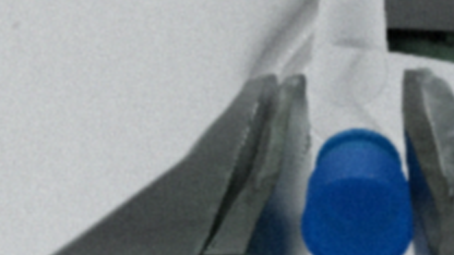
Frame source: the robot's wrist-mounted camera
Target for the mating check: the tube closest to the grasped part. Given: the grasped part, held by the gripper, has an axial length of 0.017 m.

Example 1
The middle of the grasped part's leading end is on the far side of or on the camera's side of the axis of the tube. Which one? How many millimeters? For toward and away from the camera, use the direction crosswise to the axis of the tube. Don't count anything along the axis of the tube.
2.0 mm to the far side
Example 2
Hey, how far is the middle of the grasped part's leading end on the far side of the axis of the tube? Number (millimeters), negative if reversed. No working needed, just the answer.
2.0
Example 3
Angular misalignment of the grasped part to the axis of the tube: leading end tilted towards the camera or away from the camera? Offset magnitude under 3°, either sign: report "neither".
neither
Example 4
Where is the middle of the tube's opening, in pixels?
(349, 71)
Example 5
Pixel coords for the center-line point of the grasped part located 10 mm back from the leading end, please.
(357, 199)
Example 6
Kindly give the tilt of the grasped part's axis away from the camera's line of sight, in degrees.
26
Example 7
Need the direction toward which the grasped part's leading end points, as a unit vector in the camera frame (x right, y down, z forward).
[0.01, -0.39, 0.92]
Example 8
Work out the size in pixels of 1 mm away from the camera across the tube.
6.2
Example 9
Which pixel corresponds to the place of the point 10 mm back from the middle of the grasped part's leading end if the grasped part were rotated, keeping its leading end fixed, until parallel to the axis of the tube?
(358, 197)
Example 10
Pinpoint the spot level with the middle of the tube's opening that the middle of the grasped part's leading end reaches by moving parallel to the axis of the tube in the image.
(359, 84)
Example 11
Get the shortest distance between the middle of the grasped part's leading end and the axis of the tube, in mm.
2.6
